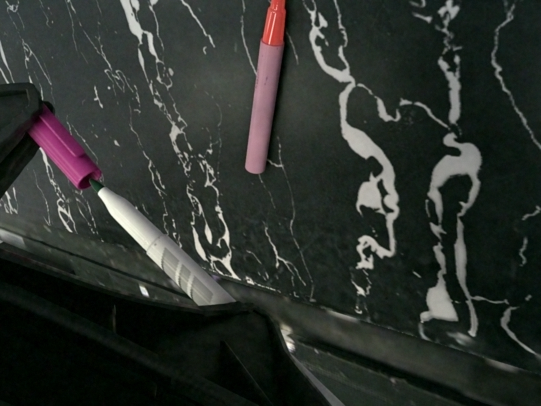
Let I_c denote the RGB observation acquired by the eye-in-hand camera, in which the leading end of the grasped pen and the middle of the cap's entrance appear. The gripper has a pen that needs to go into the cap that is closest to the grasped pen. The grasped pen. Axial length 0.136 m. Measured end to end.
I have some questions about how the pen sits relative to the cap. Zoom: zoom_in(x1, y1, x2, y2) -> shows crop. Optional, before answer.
zoom_in(70, 140, 170, 240)
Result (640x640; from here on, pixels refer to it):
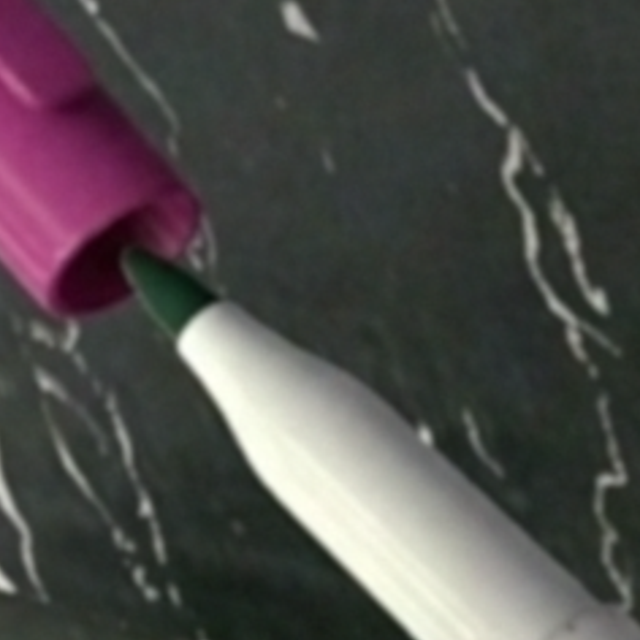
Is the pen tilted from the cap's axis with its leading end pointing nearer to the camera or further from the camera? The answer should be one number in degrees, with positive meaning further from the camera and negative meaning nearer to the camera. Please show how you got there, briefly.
Leading end at (127, 250)
20 mm back along its center line: (360, 477)
If it were straight, that would be at (342, 493)
The difference has a component of 0.1 px further from the camera
At about 6.13 px/mm, that's 0.1 / 6.13 = 0.0 mm
Its rear end leans asin(0.0 / 20) = 0° that way
Answer: 0
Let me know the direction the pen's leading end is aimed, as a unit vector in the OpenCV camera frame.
[-0.73, -0.66, 0.17]
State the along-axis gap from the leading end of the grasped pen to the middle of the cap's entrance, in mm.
0.2 mm
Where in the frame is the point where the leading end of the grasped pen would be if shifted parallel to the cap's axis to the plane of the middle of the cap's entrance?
(124, 247)
